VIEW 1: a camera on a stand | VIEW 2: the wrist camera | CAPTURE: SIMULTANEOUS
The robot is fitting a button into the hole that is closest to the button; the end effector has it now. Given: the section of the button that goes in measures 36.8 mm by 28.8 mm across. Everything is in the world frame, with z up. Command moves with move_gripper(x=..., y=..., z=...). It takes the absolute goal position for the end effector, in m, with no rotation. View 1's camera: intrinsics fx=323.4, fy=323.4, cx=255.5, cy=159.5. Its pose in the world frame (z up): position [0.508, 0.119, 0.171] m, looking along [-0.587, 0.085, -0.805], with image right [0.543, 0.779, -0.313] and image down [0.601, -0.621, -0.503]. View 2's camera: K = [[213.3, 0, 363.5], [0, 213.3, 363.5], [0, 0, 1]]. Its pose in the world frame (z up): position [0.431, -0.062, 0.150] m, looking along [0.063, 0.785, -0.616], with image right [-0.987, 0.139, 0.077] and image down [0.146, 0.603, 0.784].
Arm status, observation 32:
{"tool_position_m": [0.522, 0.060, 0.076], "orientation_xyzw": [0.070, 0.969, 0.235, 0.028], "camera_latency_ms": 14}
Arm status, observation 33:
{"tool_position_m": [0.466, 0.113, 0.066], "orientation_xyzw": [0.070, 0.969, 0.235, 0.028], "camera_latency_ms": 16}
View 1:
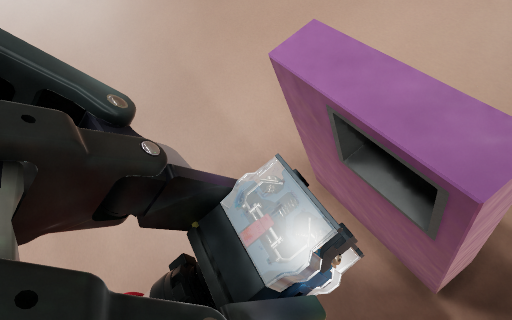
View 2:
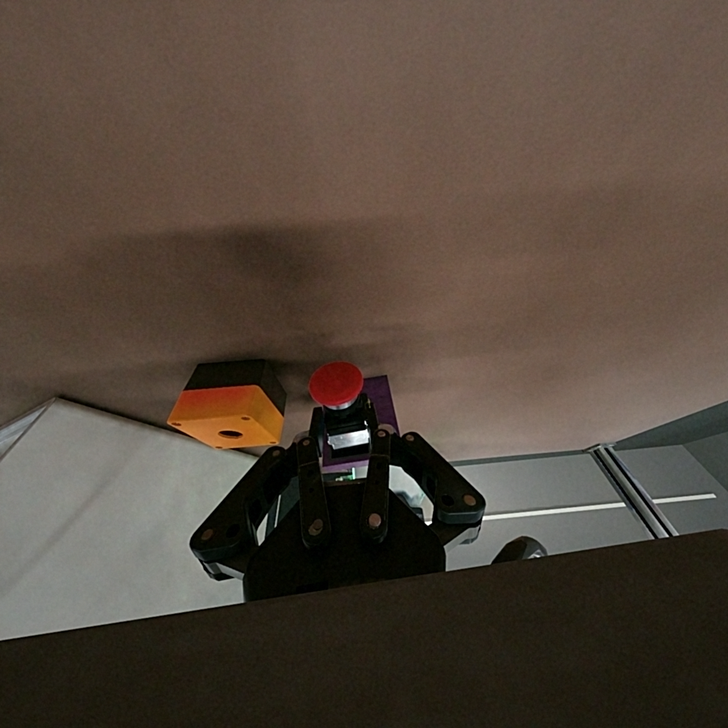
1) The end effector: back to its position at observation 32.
move_gripper(x=0.522, y=0.060, z=0.076)
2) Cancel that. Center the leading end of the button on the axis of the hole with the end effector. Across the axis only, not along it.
move_gripper(x=0.471, y=0.113, z=0.067)
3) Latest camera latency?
16 ms
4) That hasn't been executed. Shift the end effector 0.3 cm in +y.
move_gripper(x=0.466, y=0.116, z=0.066)
